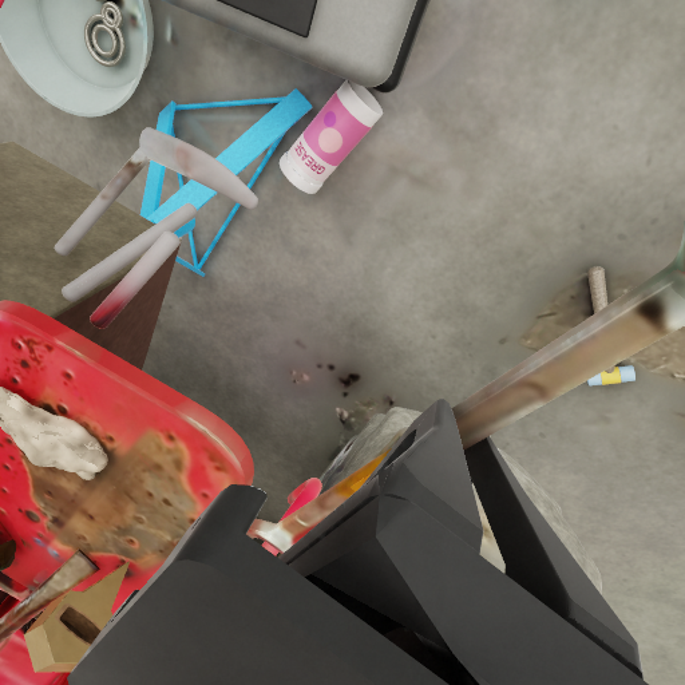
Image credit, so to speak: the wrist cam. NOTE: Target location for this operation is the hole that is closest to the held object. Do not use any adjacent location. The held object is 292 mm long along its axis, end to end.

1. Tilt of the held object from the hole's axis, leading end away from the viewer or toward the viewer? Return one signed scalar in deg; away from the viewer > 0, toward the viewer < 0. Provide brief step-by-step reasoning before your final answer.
If it were straight, the held object would be seen about 39° from end-on
It's seen about 22° from end-on
Its back end leans 39 - 22 = 17° toward the viewer, so its leading end points away from the viewer
=> +17

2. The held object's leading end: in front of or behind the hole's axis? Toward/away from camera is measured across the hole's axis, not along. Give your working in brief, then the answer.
Leading end at (262, 549), hole at (81, 626)
Gap along the axis ≈ 271.8 mm
Pushed straight in, it lands at (73, 640)
Its miss has a component of 12.0 px toward the viewer
Scale that way ≈ 1.3 px/mm
Offset = 12.0 / 1.3 = 9.2 mm
=> in front

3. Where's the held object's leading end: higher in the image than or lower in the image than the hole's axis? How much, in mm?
lower, 7.8 mm

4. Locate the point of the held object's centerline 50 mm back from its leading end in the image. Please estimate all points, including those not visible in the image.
(294, 529)

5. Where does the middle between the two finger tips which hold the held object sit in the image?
(451, 425)

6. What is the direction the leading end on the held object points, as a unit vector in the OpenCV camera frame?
[-0.45, 0.50, 0.74]

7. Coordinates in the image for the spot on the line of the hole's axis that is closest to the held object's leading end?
(268, 530)
